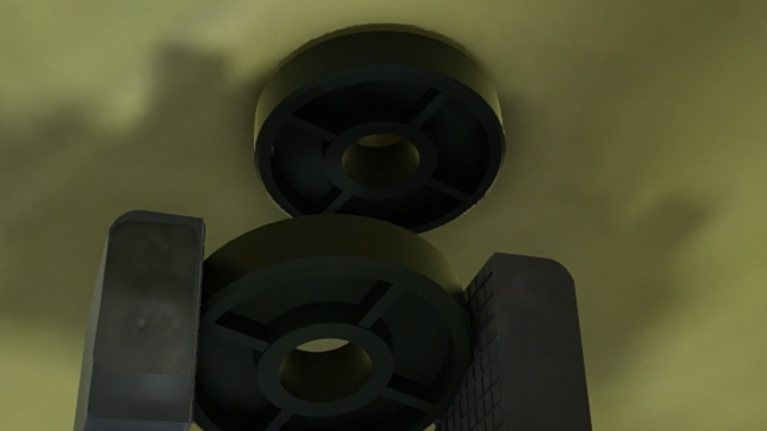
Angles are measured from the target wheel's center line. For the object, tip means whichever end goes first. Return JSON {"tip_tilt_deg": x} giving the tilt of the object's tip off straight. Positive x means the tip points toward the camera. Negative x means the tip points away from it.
{"tip_tilt_deg": -7}
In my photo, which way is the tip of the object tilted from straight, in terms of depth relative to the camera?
Away from the camera
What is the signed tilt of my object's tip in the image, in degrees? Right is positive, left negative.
-4°
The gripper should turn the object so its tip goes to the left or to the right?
So the tip goes to the right.
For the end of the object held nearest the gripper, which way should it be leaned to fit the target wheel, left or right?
left
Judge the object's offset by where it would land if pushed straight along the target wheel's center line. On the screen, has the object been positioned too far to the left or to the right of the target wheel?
It has been positioned too far to the left.
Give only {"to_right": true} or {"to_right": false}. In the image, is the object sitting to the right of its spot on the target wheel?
{"to_right": false}
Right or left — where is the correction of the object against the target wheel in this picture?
Right
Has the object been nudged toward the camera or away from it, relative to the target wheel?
Toward it
